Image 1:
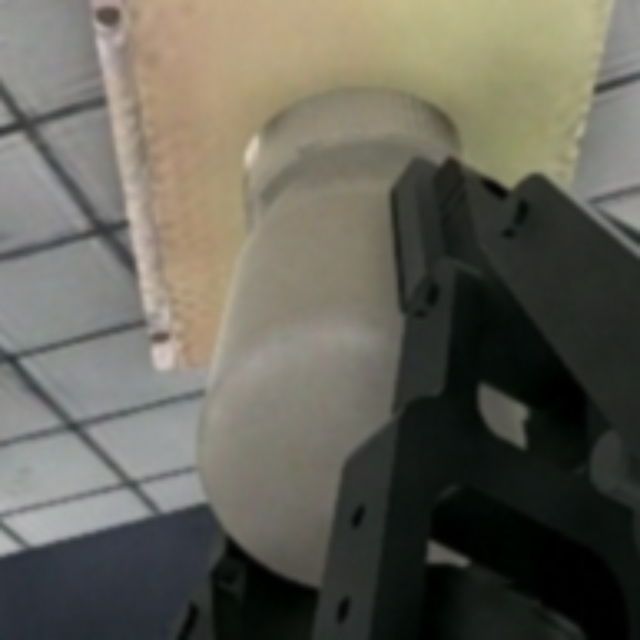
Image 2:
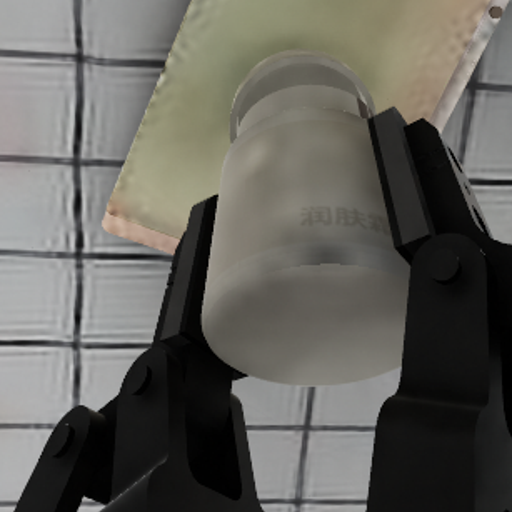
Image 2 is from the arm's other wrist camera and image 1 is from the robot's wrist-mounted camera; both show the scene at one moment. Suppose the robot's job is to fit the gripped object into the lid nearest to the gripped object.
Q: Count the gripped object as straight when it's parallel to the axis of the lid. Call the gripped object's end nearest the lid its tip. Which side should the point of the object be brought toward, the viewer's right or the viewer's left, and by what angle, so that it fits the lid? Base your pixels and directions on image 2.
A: The viewer's left, 8°
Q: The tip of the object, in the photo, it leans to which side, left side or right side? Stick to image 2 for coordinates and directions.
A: right
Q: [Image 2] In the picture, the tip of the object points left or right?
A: right
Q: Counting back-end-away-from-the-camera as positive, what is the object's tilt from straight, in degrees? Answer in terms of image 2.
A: 21 degrees
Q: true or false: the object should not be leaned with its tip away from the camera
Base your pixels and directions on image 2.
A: false
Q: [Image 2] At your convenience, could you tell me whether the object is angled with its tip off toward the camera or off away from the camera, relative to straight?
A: Toward
